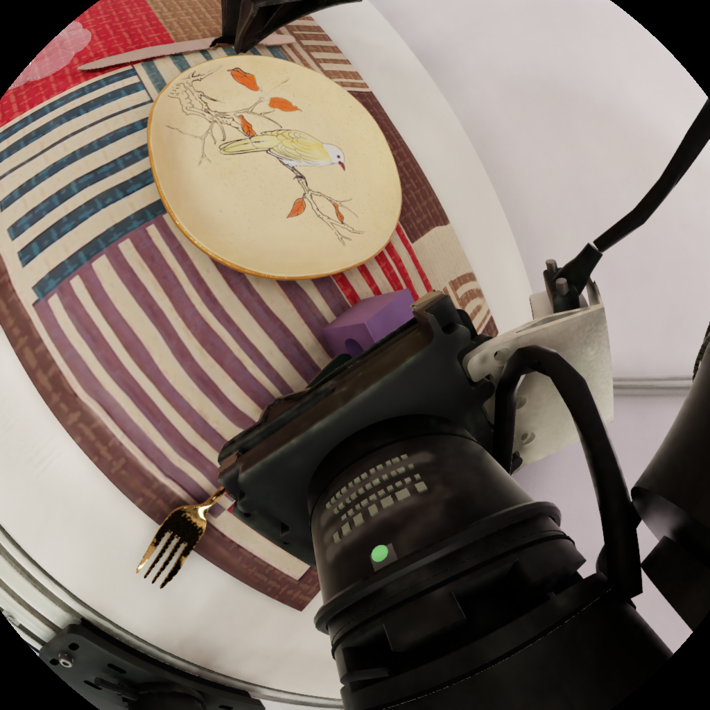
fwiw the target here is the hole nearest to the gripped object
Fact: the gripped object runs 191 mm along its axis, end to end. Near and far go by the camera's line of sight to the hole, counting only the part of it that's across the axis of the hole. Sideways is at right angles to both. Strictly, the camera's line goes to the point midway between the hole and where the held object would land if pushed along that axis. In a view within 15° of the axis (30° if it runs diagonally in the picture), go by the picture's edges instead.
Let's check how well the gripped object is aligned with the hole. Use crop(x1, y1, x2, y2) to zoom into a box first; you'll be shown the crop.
crop(310, 320, 410, 420)
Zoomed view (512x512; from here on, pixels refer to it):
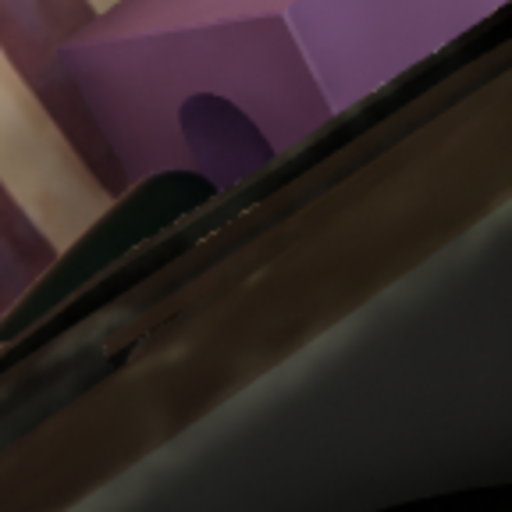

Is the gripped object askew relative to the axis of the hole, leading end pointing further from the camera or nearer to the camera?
Nearer

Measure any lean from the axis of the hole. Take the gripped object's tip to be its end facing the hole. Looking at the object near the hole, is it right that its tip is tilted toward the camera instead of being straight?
Yes

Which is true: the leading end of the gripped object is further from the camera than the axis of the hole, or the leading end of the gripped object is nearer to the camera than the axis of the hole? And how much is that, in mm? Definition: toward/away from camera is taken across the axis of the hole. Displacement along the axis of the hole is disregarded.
Further, 6.7 mm

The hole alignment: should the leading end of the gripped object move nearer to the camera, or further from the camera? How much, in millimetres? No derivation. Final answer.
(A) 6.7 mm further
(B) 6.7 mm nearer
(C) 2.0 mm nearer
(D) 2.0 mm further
B

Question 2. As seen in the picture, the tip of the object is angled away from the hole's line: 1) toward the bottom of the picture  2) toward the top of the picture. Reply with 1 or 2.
2

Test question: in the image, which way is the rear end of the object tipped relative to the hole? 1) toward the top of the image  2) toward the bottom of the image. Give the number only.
2

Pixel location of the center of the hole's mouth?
[237, 163]

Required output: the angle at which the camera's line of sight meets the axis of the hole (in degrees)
58°

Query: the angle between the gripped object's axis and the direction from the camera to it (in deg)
63°

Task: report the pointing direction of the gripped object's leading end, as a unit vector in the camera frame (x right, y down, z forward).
[0.61, -0.64, 0.46]

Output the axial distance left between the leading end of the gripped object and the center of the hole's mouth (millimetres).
1.6 mm

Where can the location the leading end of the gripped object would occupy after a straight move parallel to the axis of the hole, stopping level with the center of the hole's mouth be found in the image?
[218, 181]
